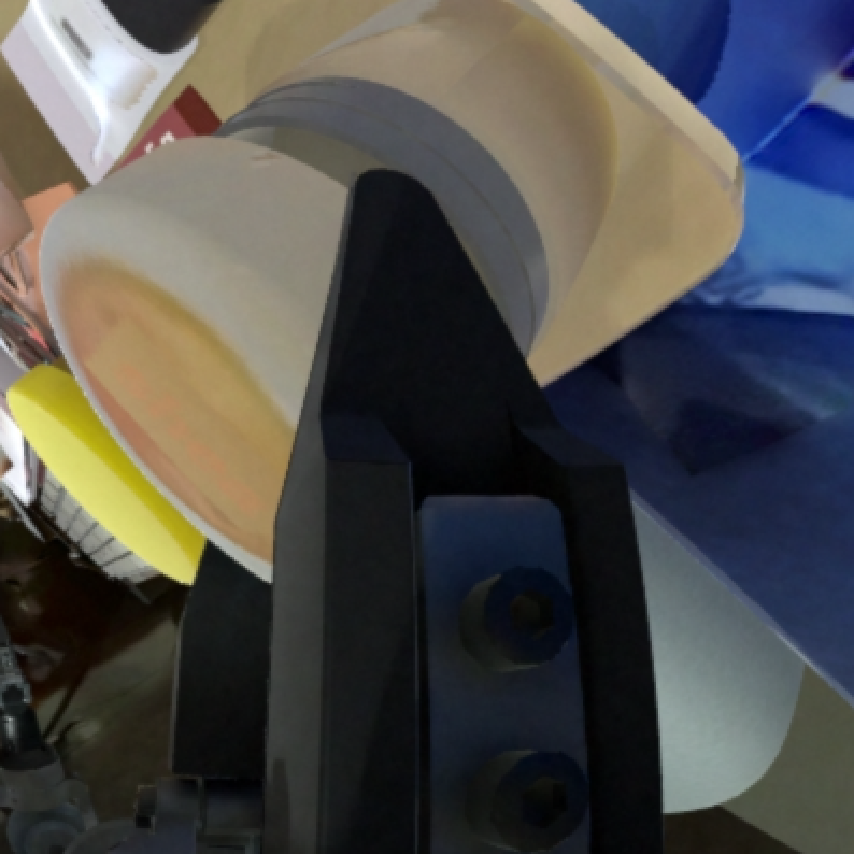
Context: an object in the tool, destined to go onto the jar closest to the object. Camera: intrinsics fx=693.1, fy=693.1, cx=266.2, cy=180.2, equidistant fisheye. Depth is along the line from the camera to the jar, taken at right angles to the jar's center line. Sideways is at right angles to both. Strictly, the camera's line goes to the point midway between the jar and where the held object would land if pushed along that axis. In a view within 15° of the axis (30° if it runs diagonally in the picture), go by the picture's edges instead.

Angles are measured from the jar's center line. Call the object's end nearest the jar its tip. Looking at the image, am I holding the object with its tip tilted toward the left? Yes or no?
No
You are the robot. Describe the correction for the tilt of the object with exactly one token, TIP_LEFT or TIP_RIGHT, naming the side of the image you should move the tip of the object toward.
TIP_LEFT
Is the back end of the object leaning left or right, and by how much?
Left, 3°
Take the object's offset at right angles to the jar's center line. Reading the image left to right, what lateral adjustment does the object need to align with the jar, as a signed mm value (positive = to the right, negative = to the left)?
-3.5 mm
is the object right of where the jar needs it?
yes
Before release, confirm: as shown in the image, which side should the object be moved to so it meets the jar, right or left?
Left
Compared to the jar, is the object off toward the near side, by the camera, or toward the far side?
Toward the near side, 6.3 mm.
